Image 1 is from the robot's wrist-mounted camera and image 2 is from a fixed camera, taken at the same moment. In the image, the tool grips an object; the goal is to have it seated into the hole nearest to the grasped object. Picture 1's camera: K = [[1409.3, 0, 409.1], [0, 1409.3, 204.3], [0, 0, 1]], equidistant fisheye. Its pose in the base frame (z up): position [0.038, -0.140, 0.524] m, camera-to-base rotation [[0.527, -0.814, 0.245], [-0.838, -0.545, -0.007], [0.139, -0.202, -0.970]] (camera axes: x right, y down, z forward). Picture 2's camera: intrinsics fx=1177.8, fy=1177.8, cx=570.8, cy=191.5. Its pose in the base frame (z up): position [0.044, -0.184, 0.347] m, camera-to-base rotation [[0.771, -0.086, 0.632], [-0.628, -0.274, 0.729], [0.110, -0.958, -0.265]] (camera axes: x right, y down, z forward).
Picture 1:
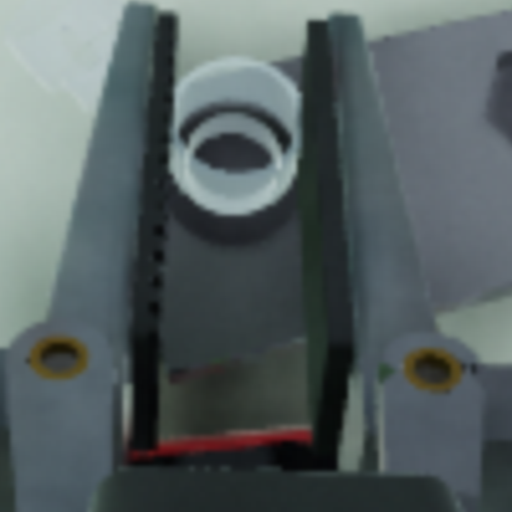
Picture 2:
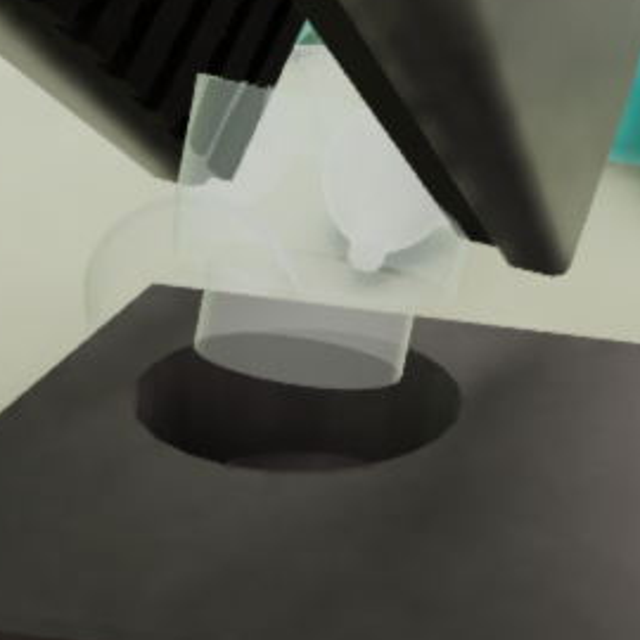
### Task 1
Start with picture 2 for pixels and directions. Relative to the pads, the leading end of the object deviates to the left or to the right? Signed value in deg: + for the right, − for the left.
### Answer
0
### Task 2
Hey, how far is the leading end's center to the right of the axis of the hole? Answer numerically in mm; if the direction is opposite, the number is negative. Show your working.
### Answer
Leading end at [299, 359], hole at [302, 391]
Gap along the axis ≈ 2.5 mm
Pushed straight in, it lands at [297, 391]
Its miss has a component of 4.2 px to the left
Scale that way ≈ 14.68 px/mm
Offset = 4.2 / 14.68 = 0.3 mm
Answer: -0.3
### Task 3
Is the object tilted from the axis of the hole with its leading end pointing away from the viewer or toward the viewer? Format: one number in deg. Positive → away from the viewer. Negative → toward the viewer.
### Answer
-11
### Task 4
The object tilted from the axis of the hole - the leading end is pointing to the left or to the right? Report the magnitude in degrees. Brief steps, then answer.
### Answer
Leading end at [299, 359]
10 mm back along its center line: [326, 217]
If it were straight, that would be at [306, 221]
The difference has a component of 19.7 px to the right
At about 15.07 px/mm, that's 19.7 / 15.07 = 1.3 mm
Its rear end leans asin(1.3 / 10) = 7° that way, so its leading end points to the left
Answer: left, 7 deg
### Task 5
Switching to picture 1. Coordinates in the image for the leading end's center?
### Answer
[231, 173]
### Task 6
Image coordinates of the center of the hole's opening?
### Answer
[232, 176]
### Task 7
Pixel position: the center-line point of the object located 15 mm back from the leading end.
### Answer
[235, 127]
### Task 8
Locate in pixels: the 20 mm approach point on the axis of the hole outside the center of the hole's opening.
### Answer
[235, 144]
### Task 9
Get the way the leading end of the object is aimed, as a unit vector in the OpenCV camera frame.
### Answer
[-0.15, 0.42, 0.89]
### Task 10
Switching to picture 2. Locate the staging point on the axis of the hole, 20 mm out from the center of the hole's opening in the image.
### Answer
[317, 111]
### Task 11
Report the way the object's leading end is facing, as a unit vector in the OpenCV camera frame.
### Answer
[-0.20, 0.98, 0.05]
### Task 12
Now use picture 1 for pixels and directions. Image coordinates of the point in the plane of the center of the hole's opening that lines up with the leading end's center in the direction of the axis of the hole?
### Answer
[231, 177]
